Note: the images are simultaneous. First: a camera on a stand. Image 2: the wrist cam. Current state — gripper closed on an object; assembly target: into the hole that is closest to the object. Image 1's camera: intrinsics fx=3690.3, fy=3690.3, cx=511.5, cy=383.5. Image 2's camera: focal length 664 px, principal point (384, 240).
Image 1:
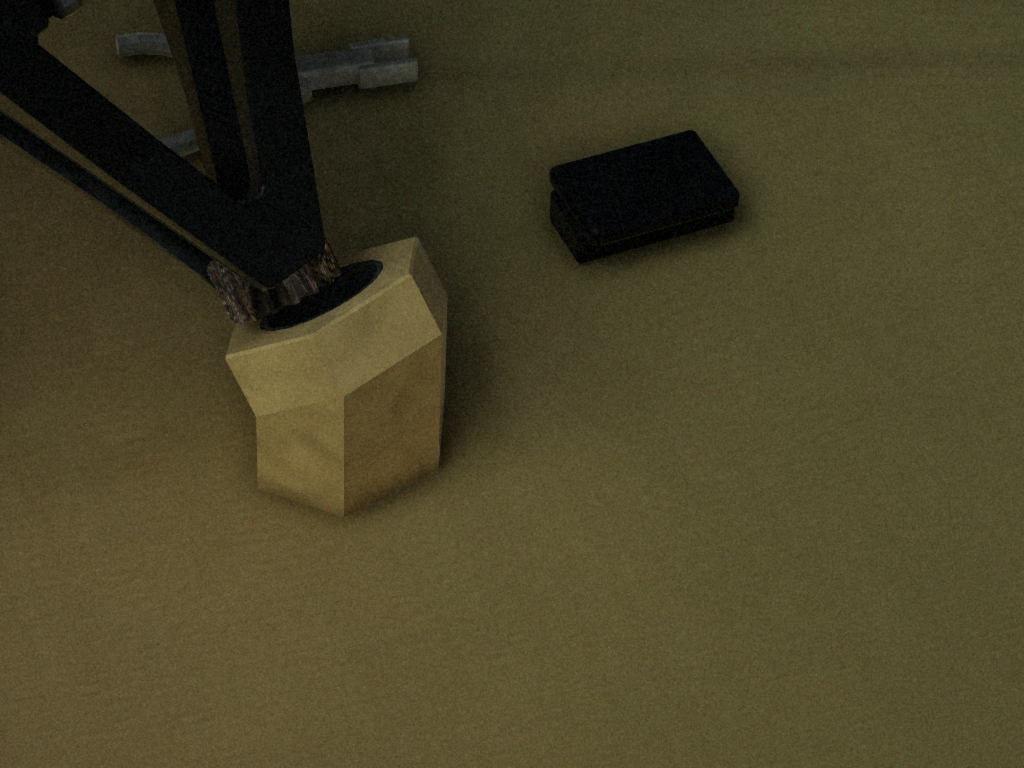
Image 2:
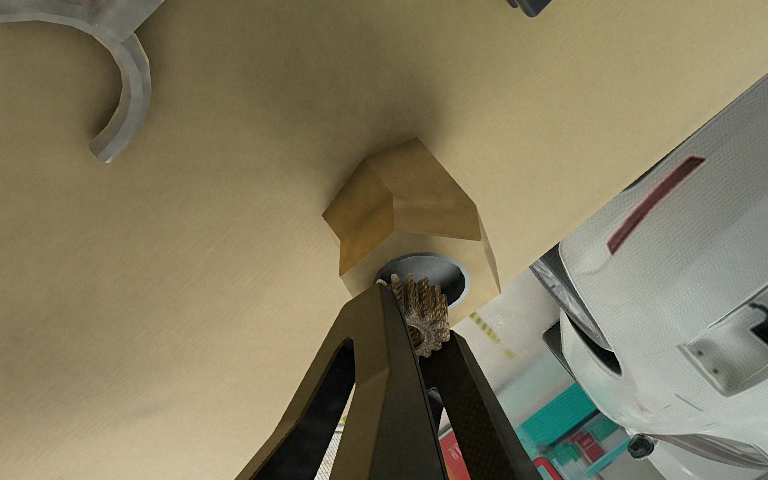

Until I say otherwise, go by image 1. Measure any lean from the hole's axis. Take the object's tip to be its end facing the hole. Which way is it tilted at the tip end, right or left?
left
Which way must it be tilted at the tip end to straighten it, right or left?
right
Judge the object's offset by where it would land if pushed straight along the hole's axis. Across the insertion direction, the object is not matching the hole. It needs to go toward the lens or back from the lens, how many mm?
Back from the lens, 1 mm.
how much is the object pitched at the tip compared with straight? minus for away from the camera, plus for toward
+4.7°
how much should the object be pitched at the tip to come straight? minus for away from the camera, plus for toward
-4.7°
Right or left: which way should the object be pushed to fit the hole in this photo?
It should be pushed to the right.
